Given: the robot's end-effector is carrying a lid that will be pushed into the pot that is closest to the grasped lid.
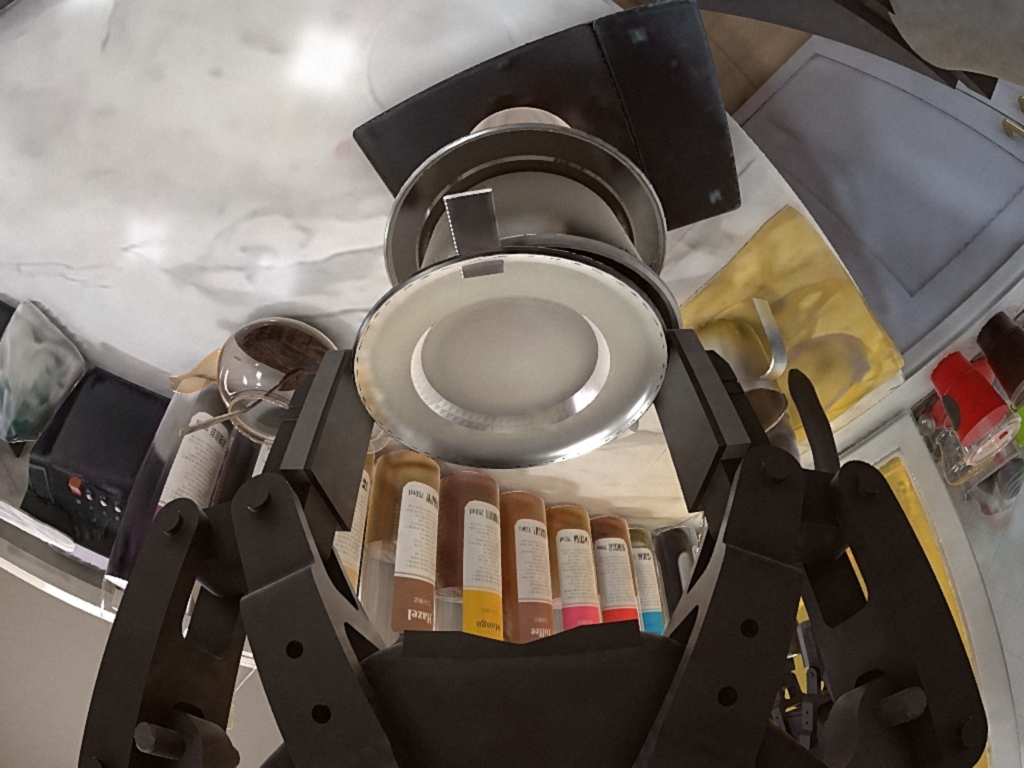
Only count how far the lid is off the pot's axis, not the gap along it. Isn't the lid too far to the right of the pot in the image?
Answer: No
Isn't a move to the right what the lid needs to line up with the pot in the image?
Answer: Yes
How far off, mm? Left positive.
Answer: 7.0 mm
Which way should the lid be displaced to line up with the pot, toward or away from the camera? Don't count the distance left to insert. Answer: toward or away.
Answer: away
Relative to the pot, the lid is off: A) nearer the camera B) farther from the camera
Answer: A
